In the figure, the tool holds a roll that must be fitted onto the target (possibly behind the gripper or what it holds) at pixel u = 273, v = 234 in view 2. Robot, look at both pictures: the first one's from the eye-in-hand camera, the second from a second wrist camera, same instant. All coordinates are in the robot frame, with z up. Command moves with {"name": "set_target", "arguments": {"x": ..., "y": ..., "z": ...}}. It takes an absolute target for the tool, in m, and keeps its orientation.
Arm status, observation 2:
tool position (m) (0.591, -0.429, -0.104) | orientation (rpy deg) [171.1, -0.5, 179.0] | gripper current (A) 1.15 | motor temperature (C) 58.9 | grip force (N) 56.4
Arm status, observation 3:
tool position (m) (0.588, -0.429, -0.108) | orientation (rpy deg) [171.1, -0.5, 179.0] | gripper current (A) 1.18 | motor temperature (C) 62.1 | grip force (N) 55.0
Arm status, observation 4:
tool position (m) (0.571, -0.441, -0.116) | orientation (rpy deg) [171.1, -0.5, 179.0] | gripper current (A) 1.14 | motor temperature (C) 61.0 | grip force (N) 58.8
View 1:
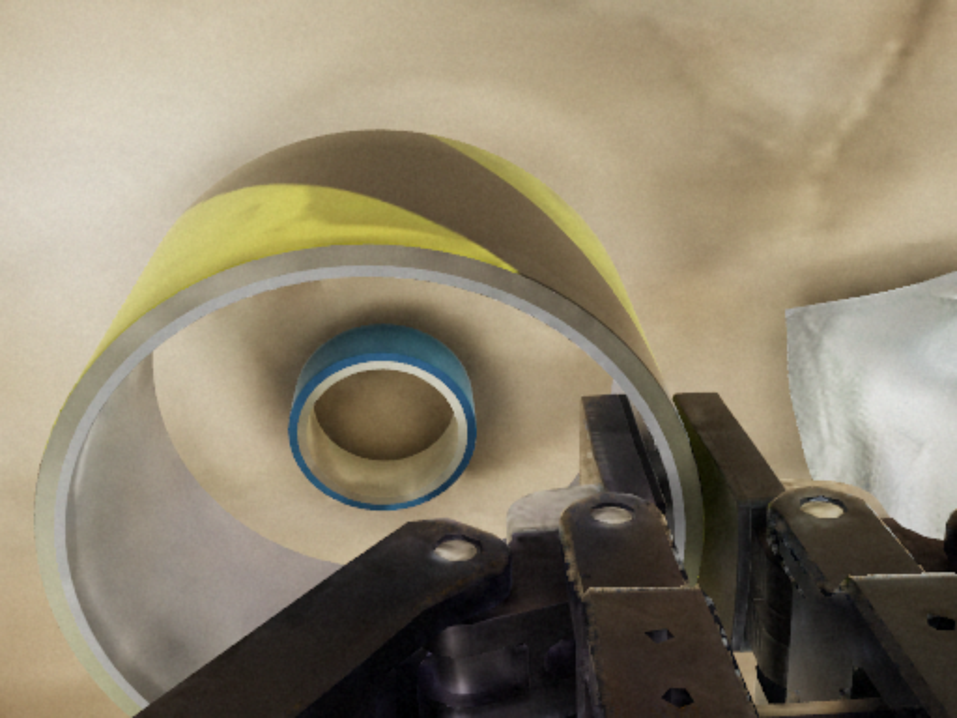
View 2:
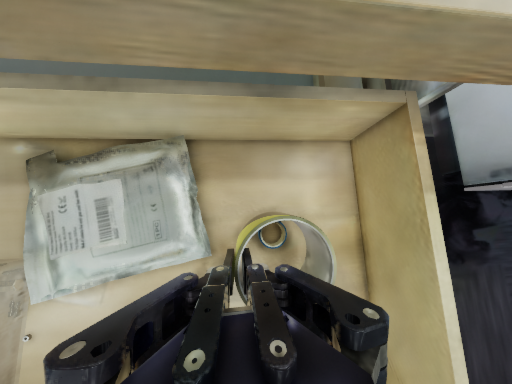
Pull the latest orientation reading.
[171.1, -0.5, 179.0]
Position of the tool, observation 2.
(0.591, -0.429, -0.104)
